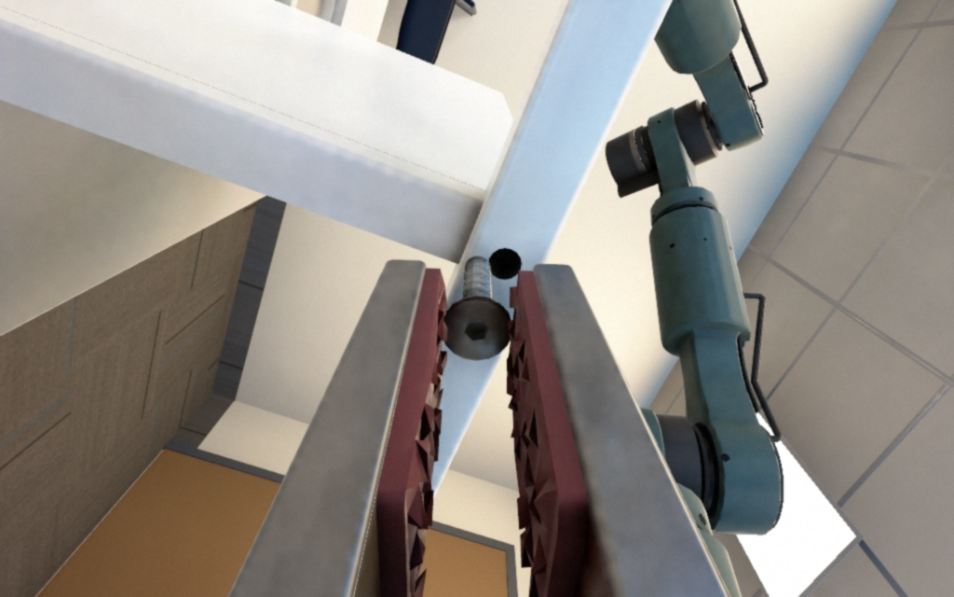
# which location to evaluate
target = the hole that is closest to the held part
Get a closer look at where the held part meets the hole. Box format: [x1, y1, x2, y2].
[400, 220, 550, 370]
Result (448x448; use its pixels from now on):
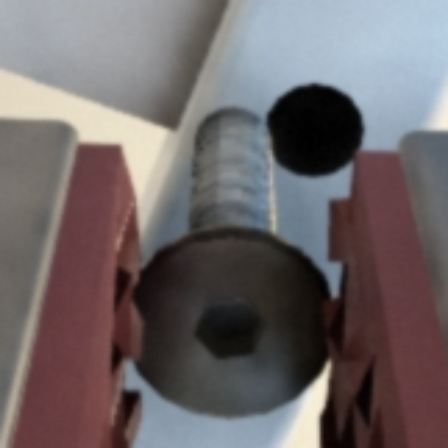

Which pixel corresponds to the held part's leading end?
(232, 139)

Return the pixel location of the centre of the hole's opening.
(314, 131)

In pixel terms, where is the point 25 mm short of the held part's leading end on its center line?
(230, 321)

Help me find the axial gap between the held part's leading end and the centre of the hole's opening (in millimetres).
2 mm

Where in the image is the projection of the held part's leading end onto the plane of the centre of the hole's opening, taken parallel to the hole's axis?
(233, 128)

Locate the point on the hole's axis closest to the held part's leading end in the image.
(314, 142)
